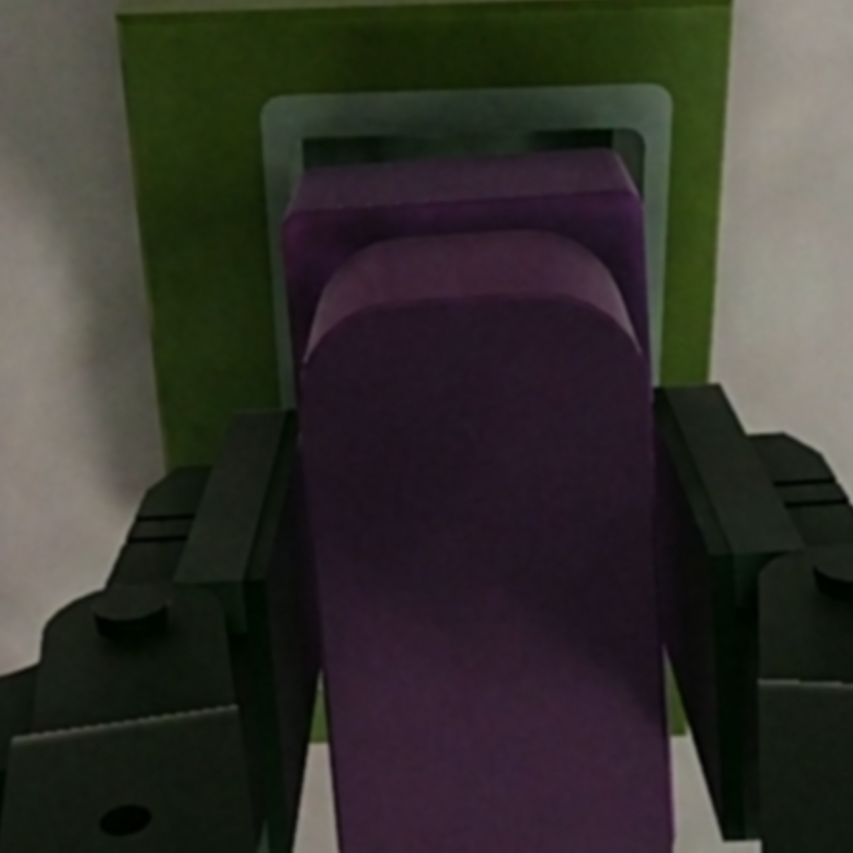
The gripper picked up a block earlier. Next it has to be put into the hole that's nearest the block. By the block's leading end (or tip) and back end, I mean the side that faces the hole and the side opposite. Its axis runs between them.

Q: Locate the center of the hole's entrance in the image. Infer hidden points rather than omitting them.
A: (469, 415)

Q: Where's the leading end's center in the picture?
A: (479, 466)

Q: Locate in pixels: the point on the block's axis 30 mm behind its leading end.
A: (487, 612)

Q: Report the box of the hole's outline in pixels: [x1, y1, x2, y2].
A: [286, 126, 646, 659]

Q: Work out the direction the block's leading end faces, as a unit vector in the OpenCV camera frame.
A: [0.06, -0.19, 0.98]

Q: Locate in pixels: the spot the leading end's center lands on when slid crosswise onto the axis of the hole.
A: (475, 484)

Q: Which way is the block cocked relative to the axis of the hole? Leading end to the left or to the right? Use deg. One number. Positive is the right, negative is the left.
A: 1

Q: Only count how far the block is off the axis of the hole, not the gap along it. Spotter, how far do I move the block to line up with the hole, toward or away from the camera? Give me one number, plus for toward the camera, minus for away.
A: -2.1 mm

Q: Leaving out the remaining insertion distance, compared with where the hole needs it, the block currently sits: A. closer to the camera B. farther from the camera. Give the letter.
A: A

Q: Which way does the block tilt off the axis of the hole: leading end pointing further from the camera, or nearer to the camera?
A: further

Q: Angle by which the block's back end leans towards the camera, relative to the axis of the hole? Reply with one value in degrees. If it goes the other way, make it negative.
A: 15

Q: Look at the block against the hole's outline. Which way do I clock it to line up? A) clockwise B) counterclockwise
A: A
